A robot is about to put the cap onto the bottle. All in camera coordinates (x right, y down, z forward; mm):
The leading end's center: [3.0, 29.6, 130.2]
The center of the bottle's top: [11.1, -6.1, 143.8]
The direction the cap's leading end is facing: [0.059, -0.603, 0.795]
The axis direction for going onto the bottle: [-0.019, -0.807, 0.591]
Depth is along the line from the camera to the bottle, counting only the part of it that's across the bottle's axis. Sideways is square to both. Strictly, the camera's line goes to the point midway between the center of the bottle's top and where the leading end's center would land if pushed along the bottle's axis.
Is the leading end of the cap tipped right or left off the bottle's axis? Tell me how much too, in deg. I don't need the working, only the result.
right, 3°
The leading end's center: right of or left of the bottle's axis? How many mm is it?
left, 9.5 mm
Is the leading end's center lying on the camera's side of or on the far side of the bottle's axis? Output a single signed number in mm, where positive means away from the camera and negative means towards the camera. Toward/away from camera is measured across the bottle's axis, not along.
9.5
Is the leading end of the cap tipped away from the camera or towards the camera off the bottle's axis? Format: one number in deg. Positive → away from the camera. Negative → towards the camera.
17
